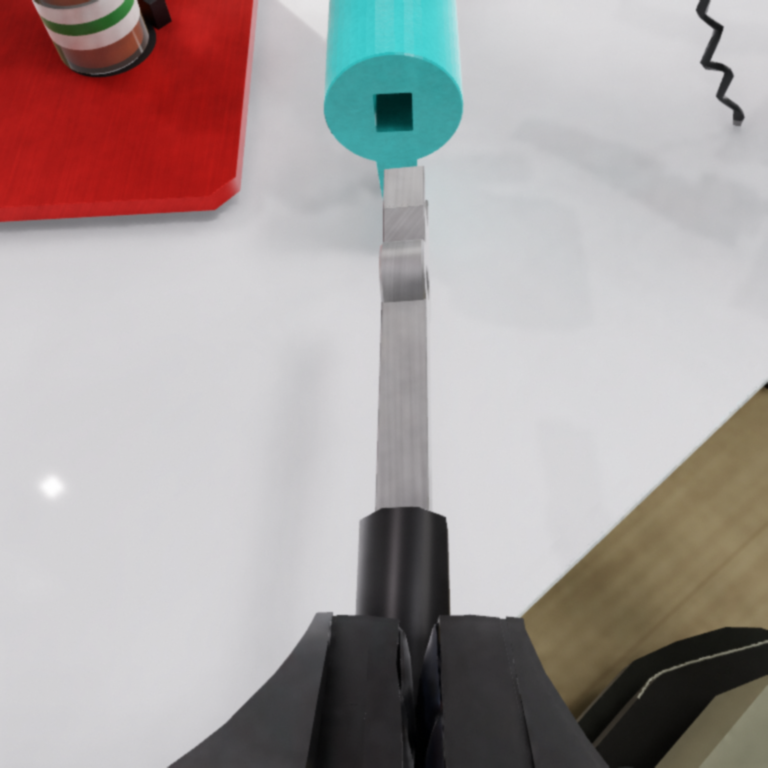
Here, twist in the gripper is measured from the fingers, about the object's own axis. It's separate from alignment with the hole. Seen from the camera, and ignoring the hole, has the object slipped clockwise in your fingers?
No

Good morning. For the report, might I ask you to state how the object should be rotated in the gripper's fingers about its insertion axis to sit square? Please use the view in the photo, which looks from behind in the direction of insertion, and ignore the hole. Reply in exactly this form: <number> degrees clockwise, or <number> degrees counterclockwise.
8 degrees clockwise

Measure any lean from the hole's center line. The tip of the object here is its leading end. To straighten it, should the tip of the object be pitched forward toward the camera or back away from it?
The tip should be pitched forward toward the camera.

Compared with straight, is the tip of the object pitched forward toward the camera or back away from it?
The tip is pitched back away from the camera.

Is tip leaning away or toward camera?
away

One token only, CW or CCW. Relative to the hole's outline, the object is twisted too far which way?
CCW

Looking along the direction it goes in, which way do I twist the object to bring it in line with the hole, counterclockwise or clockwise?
Twist it 4° clockwise.

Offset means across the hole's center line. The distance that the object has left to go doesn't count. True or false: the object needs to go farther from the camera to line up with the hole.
True

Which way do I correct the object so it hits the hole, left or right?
left
